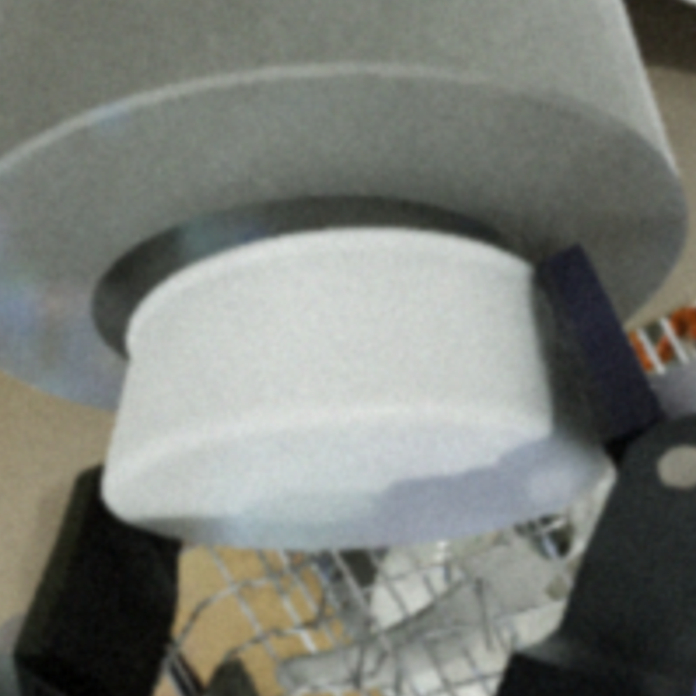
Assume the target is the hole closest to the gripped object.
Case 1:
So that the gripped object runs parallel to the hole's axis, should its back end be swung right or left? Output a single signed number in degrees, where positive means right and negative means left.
1

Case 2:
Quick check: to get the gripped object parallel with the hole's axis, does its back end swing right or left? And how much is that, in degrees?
right, 1°

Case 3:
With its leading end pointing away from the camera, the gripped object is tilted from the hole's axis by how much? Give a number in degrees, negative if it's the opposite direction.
1

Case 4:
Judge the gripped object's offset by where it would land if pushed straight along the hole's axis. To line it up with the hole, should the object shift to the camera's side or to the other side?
the other side

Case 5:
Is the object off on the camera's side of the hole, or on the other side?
the camera's side
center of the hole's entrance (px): (310, 317)
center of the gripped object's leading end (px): (341, 331)
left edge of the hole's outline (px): (99, 336)
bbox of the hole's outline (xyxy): [91, 195, 527, 393]
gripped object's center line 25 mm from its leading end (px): (351, 481)
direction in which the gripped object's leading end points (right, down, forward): [-0.04, -0.89, 0.45]
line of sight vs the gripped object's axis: 64°
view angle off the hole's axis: 64°
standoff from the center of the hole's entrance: 5.0 mm
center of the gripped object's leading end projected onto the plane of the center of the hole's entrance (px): (338, 304)
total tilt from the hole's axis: 2°
